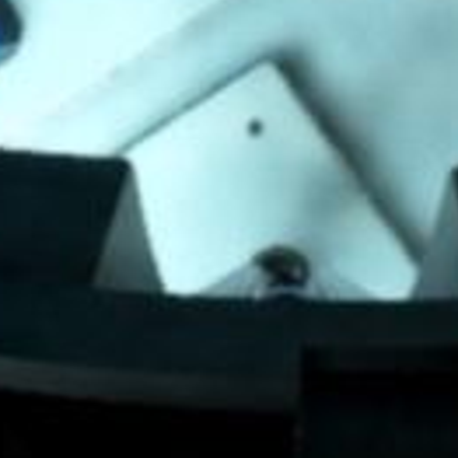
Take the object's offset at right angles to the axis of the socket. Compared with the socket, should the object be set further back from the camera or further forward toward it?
Further forward
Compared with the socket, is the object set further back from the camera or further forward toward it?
Further back
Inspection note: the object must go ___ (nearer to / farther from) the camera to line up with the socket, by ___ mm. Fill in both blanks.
Nearer to, 4 mm
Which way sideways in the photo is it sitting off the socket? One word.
right
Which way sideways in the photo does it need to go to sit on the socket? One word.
left
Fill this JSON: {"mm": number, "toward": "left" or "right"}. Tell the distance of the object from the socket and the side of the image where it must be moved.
{"mm": 2, "toward": "left"}
